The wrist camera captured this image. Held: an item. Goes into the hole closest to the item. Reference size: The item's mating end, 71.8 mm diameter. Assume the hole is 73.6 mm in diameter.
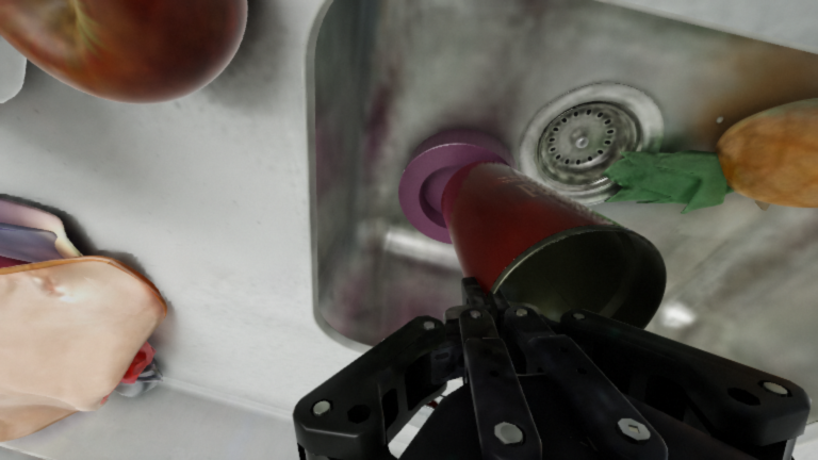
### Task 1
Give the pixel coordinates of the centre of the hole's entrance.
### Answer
[457, 200]
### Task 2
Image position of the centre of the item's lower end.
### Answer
[480, 199]
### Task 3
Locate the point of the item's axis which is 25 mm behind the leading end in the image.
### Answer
[490, 211]
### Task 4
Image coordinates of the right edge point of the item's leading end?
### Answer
[519, 197]
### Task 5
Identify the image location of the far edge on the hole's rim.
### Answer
[455, 230]
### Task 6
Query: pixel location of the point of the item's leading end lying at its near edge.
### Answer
[481, 159]
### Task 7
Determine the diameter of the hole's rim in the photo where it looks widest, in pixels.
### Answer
79 px
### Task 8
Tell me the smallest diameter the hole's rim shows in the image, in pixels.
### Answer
65 px
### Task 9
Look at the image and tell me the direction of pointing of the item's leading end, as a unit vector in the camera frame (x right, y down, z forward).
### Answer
[-0.12, -0.45, 0.88]
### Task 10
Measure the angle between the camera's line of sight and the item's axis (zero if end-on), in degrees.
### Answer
29°
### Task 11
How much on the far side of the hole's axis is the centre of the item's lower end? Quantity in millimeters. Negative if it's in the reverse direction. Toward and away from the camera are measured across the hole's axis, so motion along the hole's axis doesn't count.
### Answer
-16.9
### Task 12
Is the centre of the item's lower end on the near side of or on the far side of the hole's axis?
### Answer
Near side
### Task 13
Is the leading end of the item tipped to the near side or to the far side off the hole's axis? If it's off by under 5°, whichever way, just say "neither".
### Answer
Far side
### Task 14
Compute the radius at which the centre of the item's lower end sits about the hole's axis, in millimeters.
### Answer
26.3 mm
